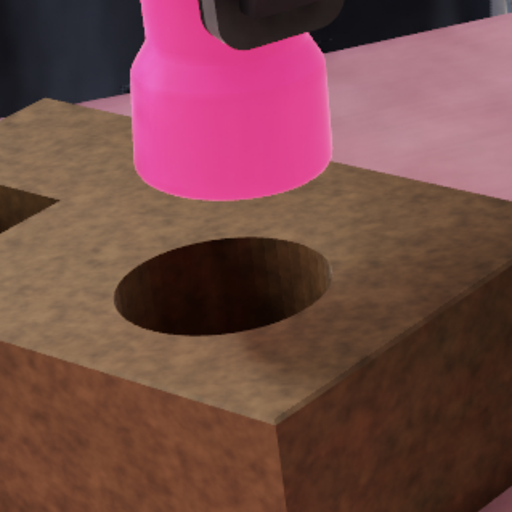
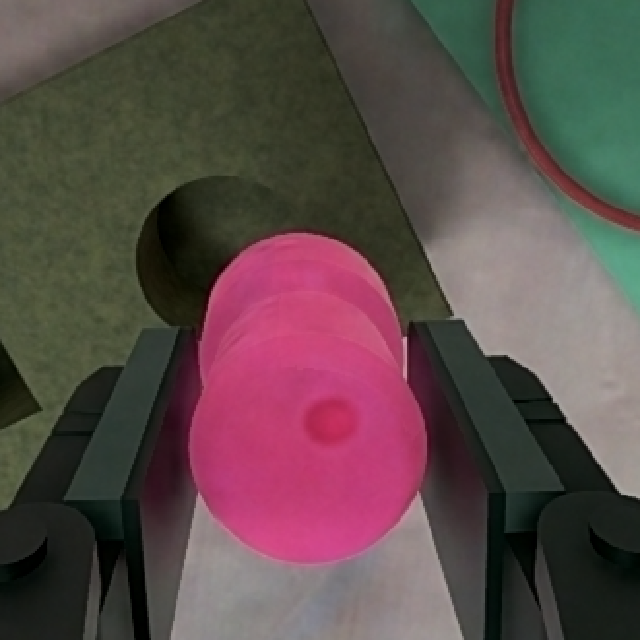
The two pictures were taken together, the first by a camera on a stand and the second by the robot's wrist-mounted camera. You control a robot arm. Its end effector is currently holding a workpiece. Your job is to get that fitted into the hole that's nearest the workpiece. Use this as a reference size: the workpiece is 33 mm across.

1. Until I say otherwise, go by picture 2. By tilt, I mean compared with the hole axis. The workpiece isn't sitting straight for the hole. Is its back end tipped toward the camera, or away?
Toward
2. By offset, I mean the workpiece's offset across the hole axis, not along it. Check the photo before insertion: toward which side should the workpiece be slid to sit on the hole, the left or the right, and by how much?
The left, 15.6 mm
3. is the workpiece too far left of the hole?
no
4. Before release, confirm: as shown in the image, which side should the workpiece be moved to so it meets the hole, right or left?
Left
